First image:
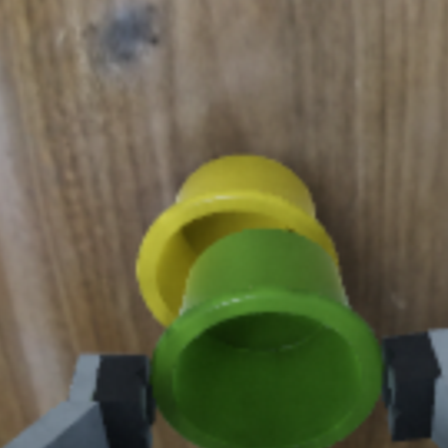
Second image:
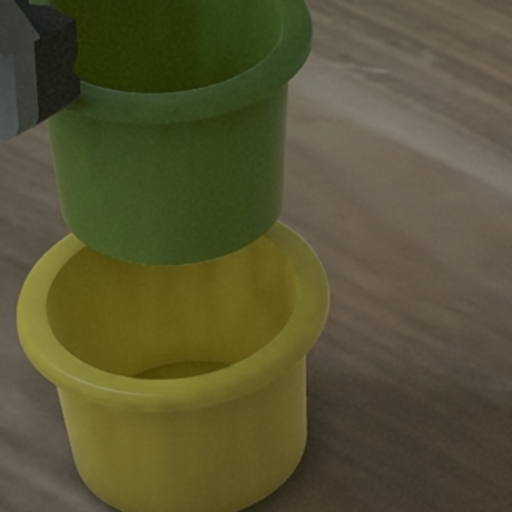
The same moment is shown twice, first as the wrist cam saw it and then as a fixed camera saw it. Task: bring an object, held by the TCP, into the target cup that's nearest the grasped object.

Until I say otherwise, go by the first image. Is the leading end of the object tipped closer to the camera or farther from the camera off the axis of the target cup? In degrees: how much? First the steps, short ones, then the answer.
If it were straight, the object would be seen about 36° from end-on
It's seen about 36° from end-on
Its rear end leans 36 - 36 = 0°
Answer: 0°
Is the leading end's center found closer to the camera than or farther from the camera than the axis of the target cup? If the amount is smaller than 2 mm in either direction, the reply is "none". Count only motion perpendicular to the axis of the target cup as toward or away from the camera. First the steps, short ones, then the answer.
The first image: leading end at [263, 292], target cup at [237, 281]
The second image: leading end at [173, 201], target cup at [172, 293]
Let g be the gap along the axis, d the offset away from the first image's camera, and s the offset to the right in the first image
s ≈ 7.2 mm
In the first image it looks 2.0 mm out along the axis: 0.58 g + 0.81 d - 0.02 s = 2.0
In the second image it looks 16.1 mm out along the axis: 0.77 g - 0.53 d + 0.36 s = 16.1
Solving: g = 13.0 mm, d = -6.6 mm
Answer: closer
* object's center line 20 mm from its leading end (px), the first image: [265, 340]
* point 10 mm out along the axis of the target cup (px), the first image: [234, 303]
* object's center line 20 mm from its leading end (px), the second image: [166, 105]
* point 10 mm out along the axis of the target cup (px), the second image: [166, 249]
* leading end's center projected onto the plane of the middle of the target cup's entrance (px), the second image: [180, 258]
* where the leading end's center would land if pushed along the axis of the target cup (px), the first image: [265, 263]
